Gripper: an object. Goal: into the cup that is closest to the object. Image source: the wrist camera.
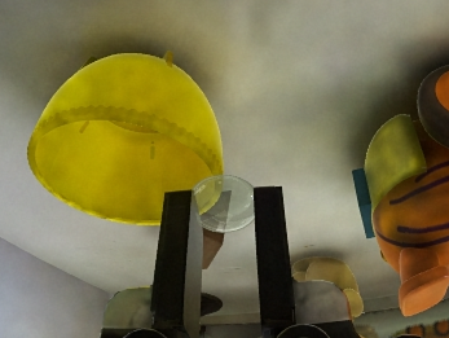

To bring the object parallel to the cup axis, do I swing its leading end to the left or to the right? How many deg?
2° left
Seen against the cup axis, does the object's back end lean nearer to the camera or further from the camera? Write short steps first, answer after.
If it were straight, the object would be seen about 60° from end-on
It's seen about 44° from end-on
Its back end leans 60 - 44 = 16° nearer to the camera, so its leading end points further from the camera
Final answer: nearer
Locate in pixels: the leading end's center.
(224, 198)
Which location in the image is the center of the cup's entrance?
(122, 182)
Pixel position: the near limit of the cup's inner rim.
(117, 122)
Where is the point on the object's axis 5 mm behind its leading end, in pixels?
(223, 211)
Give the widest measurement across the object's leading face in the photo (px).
70
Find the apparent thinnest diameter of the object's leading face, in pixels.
51
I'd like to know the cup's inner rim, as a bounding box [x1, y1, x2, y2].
[34, 121, 214, 222]
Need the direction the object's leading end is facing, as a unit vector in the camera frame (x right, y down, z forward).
[0.03, -0.64, 0.77]
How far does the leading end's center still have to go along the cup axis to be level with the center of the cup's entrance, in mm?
3.7 mm
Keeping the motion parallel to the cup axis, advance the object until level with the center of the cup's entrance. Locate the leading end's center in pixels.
(224, 186)
